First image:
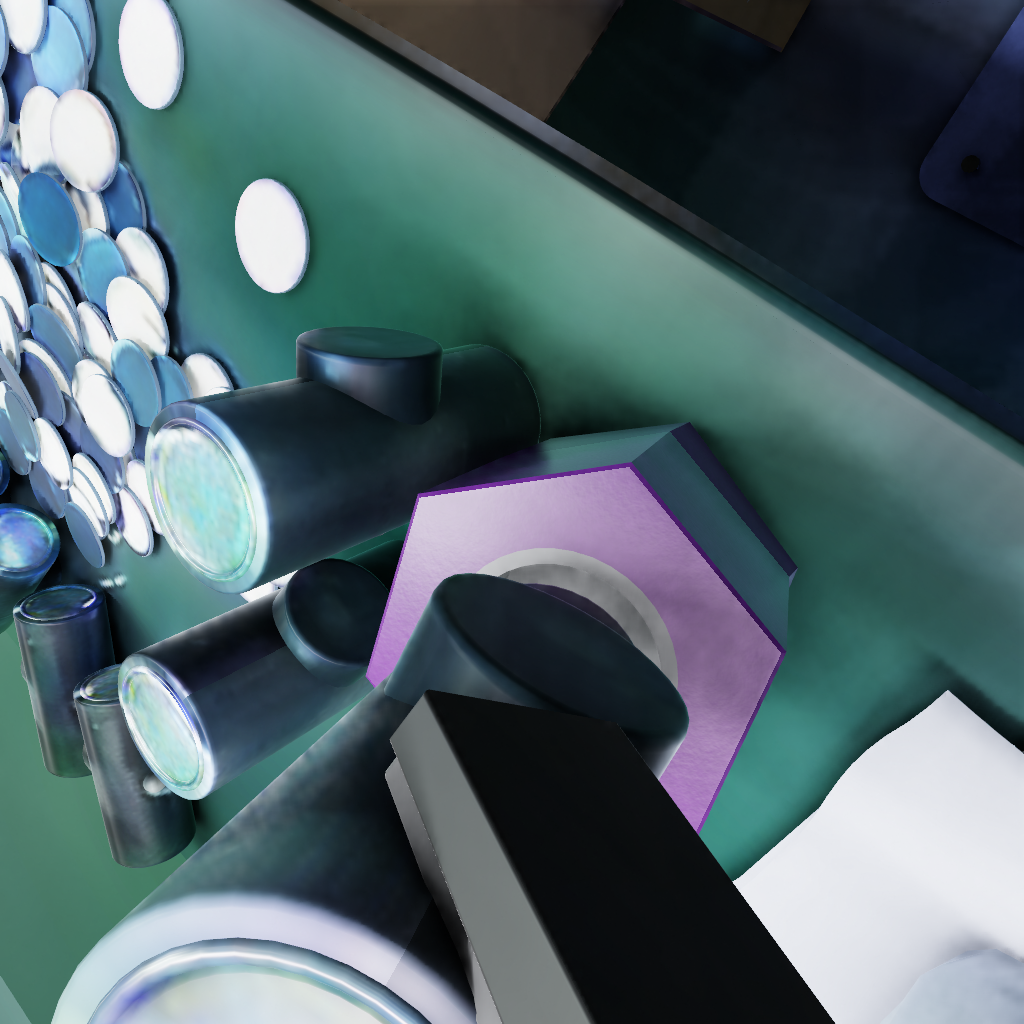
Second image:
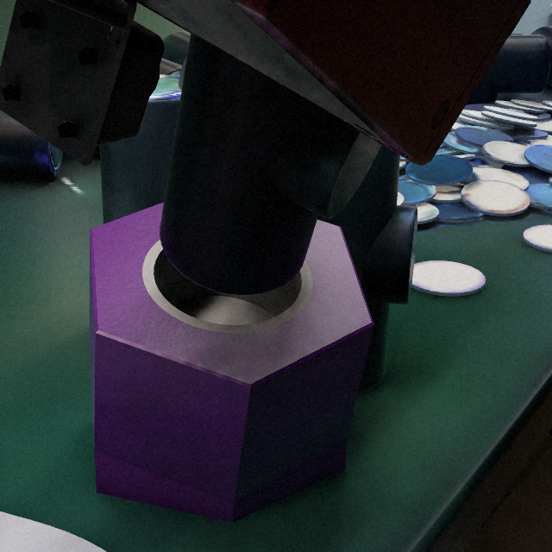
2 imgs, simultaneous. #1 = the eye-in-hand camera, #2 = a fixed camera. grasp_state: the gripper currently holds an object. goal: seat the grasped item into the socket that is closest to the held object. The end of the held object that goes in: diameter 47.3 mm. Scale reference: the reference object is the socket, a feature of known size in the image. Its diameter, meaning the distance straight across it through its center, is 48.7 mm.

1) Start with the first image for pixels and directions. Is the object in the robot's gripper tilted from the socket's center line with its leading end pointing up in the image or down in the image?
down
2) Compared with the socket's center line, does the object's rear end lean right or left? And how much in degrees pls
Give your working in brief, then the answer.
Leading end at (537, 689)
50 mm back along its center line: (475, 805)
If it were straight, that would be at (440, 822)
The difference has a component of 34.8 px right
At about 6.08 px/mm, that's 34.8 / 6.08 = 5.7 mm
Its rear end leans asin(5.7 / 50) = 7° that way, so its leading end points left
Final answer: right, 7°
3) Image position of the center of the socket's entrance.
(554, 666)
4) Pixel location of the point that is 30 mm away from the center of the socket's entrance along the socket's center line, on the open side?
(511, 726)
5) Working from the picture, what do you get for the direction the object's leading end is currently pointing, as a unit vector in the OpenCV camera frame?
[0.22, -0.14, 0.97]
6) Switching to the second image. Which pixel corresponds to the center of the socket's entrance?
(228, 274)
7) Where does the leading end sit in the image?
(232, 242)
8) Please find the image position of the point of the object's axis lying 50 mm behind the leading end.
(261, 121)
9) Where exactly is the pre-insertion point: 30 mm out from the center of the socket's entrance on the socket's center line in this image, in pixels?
(236, 200)
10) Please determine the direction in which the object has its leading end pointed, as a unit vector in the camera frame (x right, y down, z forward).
[-0.19, 0.67, 0.72]
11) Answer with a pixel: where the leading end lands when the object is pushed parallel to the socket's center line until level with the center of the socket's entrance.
(229, 274)
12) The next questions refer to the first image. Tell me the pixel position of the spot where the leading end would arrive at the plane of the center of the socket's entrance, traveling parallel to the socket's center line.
(554, 665)
